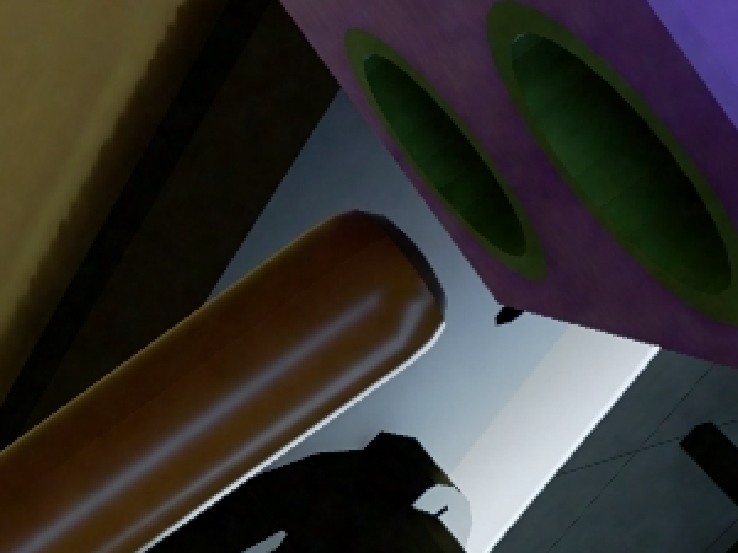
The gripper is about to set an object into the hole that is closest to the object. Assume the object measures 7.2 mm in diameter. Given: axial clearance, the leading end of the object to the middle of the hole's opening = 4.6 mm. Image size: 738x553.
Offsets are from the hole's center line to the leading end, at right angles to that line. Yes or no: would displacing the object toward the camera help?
No
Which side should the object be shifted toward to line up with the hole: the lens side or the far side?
the far side
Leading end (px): (418, 254)
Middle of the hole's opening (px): (443, 155)
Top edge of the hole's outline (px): (364, 55)
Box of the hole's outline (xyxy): [362, 52, 526, 257]
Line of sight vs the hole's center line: 78°
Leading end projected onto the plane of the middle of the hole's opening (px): (507, 189)
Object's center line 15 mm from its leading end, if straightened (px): (137, 461)
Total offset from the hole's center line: 6.5 mm
